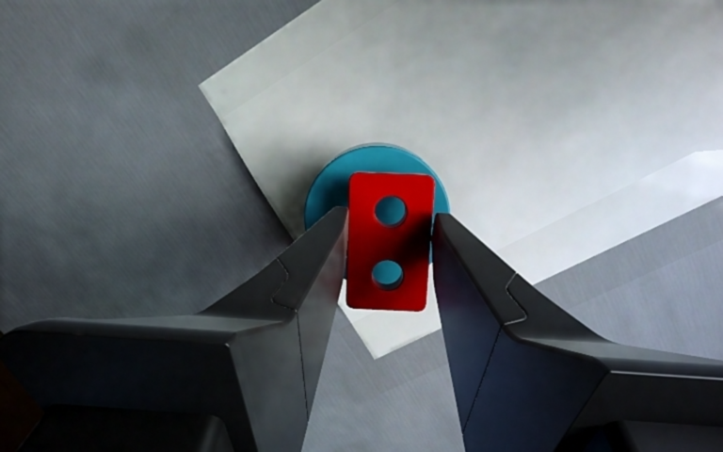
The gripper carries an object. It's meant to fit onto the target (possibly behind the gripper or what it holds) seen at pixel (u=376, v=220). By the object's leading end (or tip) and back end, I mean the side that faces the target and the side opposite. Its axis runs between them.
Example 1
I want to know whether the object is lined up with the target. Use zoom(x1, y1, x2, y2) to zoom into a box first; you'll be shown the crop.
zoom(250, 80, 530, 360)
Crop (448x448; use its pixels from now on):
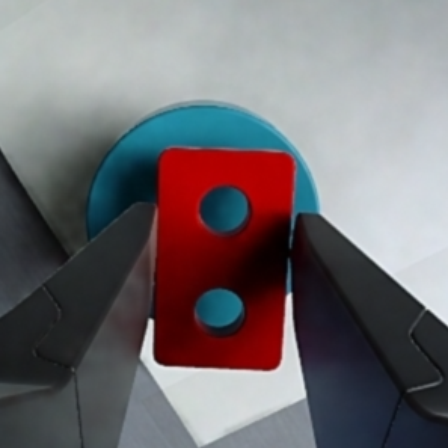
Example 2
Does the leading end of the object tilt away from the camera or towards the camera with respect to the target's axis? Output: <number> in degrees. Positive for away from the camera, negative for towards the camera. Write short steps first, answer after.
If it were straight, the object would be seen about 20° from end-on
It's seen about 13° from end-on
Its back end leans 20 - 13 = 7° towards the camera, so its leading end points away from the camera
Answer: 7
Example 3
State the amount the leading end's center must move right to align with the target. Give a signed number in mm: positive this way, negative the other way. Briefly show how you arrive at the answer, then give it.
Leading end at (220, 255), target at (202, 225)
Gap along the axis ≈ 11.1 mm
Pushed straight on, it lands at (218, 238)
Its miss has a component of 14.9 px right
Scale that way ≈ 4.57 px/mm
Offset = 14.9 / 4.57 = 3.3 mm
Answer: -3.3
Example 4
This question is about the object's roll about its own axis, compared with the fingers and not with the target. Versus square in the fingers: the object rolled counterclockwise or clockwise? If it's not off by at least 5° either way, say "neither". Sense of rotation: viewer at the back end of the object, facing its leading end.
neither
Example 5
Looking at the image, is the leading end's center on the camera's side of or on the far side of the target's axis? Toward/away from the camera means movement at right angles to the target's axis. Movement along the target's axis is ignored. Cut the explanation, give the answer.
far side
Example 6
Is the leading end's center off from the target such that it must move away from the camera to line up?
no
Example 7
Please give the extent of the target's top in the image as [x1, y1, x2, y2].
[85, 105, 320, 332]
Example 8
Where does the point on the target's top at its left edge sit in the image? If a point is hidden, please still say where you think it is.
(85, 234)
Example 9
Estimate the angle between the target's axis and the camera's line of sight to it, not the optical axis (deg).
17
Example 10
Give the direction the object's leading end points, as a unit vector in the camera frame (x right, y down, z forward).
[0.03, -0.19, 0.98]
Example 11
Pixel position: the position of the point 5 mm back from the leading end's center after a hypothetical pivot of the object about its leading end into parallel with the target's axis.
(221, 264)
